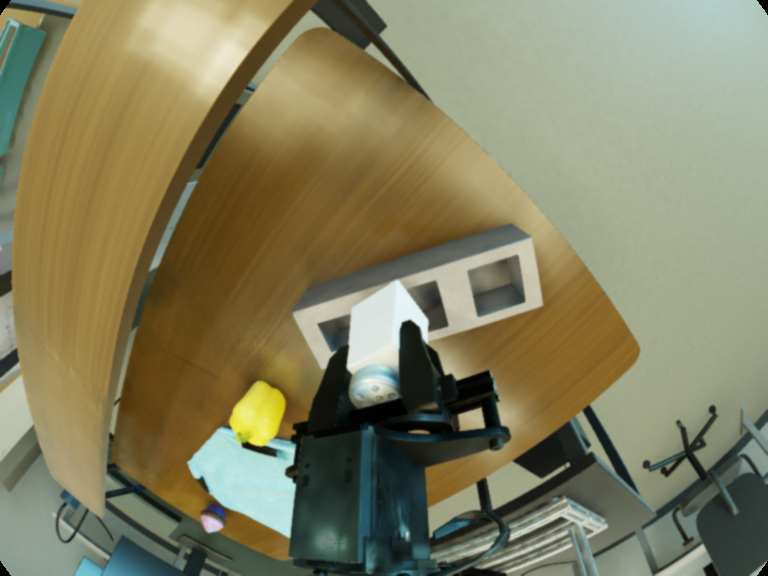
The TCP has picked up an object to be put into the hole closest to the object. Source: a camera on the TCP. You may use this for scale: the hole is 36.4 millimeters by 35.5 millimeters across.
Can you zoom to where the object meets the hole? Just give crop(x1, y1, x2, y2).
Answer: crop(270, 190, 510, 430)
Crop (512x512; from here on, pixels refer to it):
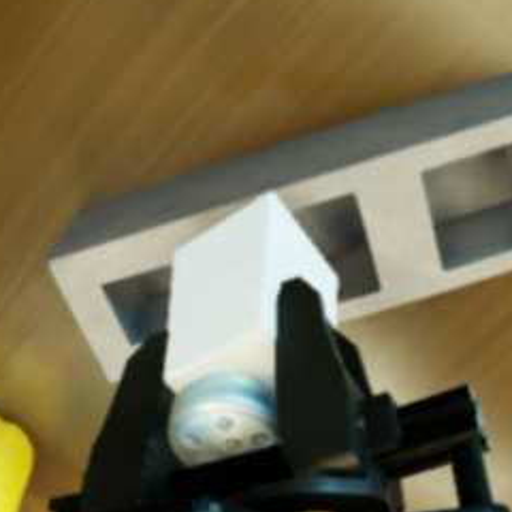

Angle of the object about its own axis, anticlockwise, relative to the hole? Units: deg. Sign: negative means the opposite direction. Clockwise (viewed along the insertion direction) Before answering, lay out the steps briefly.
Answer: Across its leading end, its midline runs from (207, 293) to (308, 233)
Matched to the hole, that would run from (199, 280) to (316, 247)
So it's rolled about 17° anticlockwise
Final answer: 17

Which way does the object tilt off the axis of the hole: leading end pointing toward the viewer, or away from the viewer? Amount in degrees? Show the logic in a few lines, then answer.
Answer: If it were straight, the object would be seen about 28° from end-on
It's seen about 33° from end-on
Its rear end leans 33 - 28 = 5° away from the viewer, so its leading end points toward the viewer
Final answer: 5° toward

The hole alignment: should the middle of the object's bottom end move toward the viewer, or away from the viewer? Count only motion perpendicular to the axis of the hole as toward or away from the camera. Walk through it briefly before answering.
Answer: Leading end at (256, 264), hole at (314, 259)
Gap along the axis ≈ 15.2 mm
Pushed straight in, it lands at (258, 241)
Its miss has a component of 18.7 px toward the viewer
Scale that way ≈ 2.91 px/mm
Offset = 18.7 / 2.91 = 6.4 mm
Final answer: away
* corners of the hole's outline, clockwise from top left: (240, 226), (354, 191), (384, 290), (277, 321)
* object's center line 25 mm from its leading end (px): (253, 317)
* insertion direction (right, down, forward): [0.05, -0.39, 0.92]
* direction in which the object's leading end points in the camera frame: [0.05, -0.47, 0.88]
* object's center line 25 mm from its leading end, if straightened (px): (253, 310)
